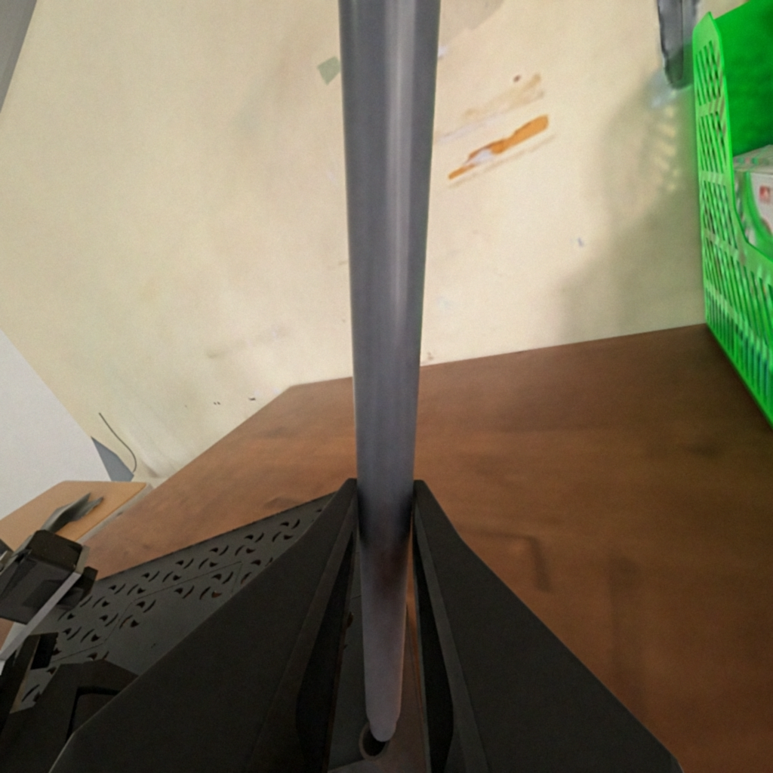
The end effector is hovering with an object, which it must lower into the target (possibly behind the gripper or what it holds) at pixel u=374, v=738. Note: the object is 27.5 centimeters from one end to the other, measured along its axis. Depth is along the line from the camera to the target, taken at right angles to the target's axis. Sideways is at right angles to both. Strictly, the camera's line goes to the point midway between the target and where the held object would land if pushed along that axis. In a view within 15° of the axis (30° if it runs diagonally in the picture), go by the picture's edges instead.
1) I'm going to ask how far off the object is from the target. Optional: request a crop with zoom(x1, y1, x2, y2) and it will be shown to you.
zoom(320, 660, 430, 770)
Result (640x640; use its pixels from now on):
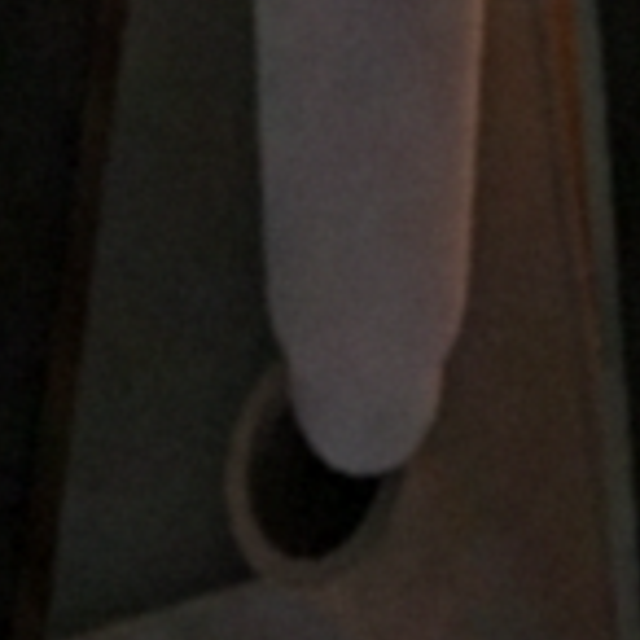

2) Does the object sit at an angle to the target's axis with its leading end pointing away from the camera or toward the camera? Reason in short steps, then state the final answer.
Leading end at (365, 374)
50 mm back along its center line: (368, 71)
If it were straight, that would be at (122, 28)
The difference has a component of 187.5 px toward the camera
At about 11.99 px/mm, that's 187.5 / 11.99 = 15.6 mm
Its rear end leans asin(15.6 / 50) = 18° that way, so its leading end points away from the camera
Final answer: Away
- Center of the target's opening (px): (317, 455)
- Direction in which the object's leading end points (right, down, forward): [-0.01, 0.89, 0.47]
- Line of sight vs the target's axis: 32°
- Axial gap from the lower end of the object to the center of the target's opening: 5.3 mm
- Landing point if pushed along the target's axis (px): (388, 407)
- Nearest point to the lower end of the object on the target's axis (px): (293, 423)
